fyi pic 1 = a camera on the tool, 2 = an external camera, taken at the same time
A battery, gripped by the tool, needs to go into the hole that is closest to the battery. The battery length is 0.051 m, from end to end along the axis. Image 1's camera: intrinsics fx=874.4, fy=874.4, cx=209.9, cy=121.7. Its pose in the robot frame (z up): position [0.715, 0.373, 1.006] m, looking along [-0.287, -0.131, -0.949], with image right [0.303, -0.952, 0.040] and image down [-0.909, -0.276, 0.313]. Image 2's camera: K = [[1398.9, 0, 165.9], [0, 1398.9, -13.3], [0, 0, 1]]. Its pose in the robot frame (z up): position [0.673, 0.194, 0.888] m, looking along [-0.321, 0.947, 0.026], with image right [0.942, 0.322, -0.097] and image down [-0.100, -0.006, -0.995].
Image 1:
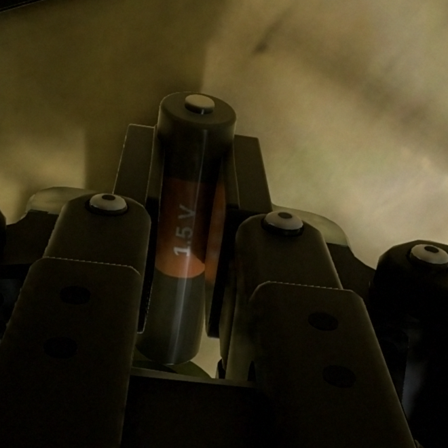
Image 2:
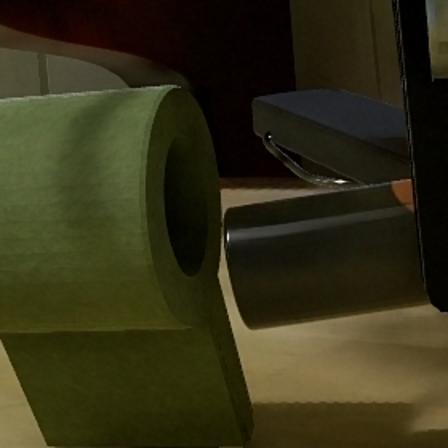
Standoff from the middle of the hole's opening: 4.8 mm
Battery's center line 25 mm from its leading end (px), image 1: x=184, y=234
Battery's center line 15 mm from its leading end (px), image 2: x=360, y=246
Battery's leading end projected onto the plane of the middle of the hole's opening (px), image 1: x=158, y=364

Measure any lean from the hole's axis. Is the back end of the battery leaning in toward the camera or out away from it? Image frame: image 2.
away

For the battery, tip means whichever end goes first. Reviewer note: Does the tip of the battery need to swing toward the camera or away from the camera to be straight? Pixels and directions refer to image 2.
The tip needs to swing 7.5° away from the camera.
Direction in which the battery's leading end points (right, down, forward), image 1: [-0.16, 0.90, 0.41]
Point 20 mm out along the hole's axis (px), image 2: x=356, y=196
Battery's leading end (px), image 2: x=231, y=270
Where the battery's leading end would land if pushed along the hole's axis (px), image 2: x=191, y=271
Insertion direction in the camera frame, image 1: [-0.30, 0.91, 0.29]
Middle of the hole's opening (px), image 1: x=155, y=388

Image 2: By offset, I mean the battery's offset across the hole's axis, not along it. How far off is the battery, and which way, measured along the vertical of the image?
7.7 mm toward the bottom
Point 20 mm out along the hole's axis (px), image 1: x=187, y=296
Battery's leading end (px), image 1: x=165, y=344
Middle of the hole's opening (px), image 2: x=186, y=205
